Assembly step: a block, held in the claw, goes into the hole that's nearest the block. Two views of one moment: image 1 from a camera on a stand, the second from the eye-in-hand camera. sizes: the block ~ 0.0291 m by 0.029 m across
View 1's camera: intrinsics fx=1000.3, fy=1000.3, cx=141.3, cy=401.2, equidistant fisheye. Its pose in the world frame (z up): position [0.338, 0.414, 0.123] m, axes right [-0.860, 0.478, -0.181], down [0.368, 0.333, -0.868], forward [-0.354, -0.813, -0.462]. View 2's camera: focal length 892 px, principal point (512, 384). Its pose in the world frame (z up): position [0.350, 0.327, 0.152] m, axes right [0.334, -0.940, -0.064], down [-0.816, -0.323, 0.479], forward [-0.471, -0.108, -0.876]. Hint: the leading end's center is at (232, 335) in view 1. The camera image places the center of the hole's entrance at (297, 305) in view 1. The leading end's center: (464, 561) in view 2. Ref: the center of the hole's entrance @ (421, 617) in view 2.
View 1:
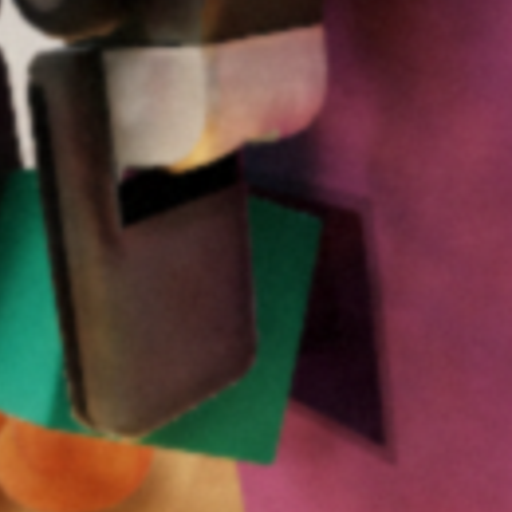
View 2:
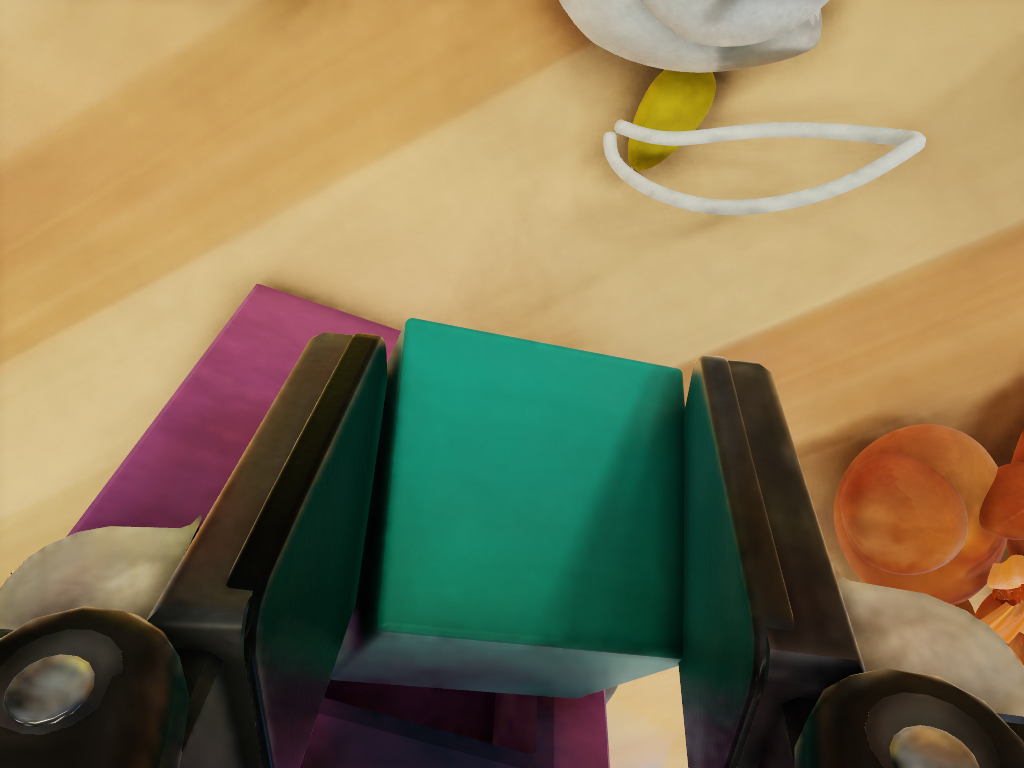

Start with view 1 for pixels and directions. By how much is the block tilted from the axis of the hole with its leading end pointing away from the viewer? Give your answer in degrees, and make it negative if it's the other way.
12
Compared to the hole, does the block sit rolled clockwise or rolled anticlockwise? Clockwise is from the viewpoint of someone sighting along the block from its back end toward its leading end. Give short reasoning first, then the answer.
Across its leading end, its midline runs from (209, 448) to (254, 223)
Matched to the hole, that would run from (196, 442) to (267, 225)
So it's rolled about 12° anticlockwise
Final answer: Anticlockwise
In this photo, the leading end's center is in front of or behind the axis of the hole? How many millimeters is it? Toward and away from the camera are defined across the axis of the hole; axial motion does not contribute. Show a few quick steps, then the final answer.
View 1: leading end at (232, 335), hole at (297, 305)
View 2: leading end at (464, 561), hole at (421, 617)
Let g be the gap along the axis, d the offset away from view 1's camera, and s the offset downward in view 1
s ≈ 0.3 mm
In view 1 it looks 9.1 mm out along the axis: 0.86 g + 0.52 d = 9.1
In view 2 it looks 2.2 mm across the axis (right is positive): 0.82 d - 0.58 s = 2.2
Solving: g = 8.8 mm, d = 2.9 mm
Final answer: Behind, 2.9 mm
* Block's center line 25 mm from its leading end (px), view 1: (53, 292)
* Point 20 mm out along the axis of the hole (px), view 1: (164, 360)
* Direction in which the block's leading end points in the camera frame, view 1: [0.86, 0.16, 0.48]
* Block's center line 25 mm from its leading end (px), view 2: (535, 495)
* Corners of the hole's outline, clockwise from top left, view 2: (328, 505), (540, 569), (536, 755), (263, 681)
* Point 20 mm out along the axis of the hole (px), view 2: (473, 492)
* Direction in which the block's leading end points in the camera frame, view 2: [-0.32, 0.42, 0.85]
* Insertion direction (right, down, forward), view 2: [-0.33, 0.82, 0.47]
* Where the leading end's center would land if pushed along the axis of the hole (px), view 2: (441, 614)
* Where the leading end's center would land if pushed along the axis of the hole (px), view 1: (288, 312)
